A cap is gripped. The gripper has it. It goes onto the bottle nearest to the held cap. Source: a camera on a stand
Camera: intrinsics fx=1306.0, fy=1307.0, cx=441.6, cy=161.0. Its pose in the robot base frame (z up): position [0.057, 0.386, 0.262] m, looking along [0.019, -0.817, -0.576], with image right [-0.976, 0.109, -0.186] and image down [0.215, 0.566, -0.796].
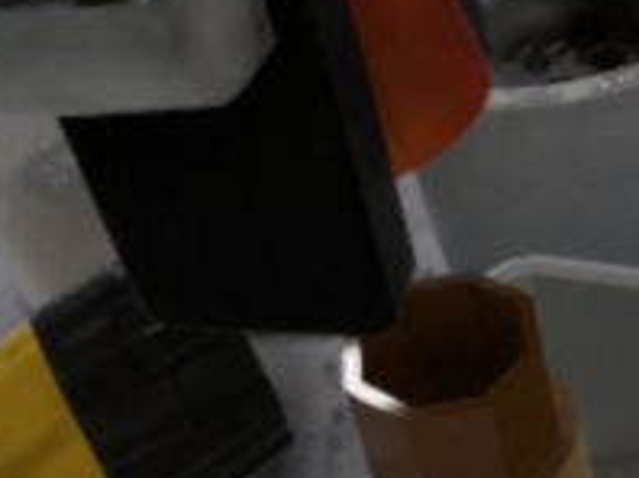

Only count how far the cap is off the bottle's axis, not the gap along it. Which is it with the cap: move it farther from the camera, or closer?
Move it closer to the camera, 5.6 mm.
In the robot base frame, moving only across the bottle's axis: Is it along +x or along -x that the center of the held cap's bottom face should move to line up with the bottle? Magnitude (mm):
-x, 2.3 mm
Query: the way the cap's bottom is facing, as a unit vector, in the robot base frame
[-0.11, 0.05, -0.99]
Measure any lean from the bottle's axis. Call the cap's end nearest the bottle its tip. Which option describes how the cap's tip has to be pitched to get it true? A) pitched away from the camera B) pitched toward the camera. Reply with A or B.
A
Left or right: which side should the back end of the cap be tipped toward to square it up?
Right
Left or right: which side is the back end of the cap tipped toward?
Left
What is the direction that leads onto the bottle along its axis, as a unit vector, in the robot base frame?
[0.00, 0.00, -1.00]
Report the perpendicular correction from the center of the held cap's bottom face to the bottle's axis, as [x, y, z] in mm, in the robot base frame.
[-2.3, 5.4, 0.0]
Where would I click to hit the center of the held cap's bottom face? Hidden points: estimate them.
[358, 118]
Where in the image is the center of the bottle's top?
[441, 342]
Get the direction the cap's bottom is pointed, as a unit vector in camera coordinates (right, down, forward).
[0.30, 0.79, 0.53]
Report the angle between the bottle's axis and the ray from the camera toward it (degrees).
47 degrees
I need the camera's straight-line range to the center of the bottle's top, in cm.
11.7 cm
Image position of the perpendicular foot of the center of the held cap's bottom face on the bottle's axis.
[390, 149]
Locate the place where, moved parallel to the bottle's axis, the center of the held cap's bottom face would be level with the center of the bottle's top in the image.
[410, 307]
